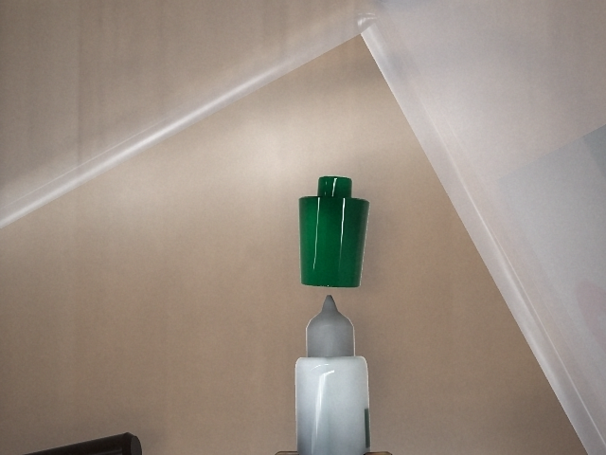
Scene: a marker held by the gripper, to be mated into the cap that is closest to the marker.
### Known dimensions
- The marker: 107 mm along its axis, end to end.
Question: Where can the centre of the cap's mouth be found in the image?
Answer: (330, 285)
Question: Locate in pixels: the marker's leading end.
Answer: (328, 295)
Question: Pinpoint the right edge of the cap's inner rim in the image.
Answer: (357, 286)
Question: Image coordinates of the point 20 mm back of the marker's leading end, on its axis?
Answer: (331, 377)
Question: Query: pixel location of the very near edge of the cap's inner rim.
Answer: (330, 286)
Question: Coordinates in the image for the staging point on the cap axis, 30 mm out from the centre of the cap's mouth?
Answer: (324, 405)
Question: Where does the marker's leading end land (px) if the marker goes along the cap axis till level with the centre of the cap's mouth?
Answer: (329, 285)
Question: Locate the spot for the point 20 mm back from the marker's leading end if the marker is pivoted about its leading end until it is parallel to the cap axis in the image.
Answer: (325, 376)
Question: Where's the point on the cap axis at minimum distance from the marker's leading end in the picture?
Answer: (329, 294)
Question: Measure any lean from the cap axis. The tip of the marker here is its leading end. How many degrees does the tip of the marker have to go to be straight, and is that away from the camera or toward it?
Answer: 9°, toward the camera
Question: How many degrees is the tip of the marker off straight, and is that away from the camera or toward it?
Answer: 9°, away from the camera
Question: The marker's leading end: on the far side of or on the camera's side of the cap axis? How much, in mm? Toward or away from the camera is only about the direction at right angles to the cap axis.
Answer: Unclear from this view: probably between 5 mm to the camera's side and 16 mm to the far side. A closer look or another angle would help.
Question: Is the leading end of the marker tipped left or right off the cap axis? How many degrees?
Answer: 5 degrees left
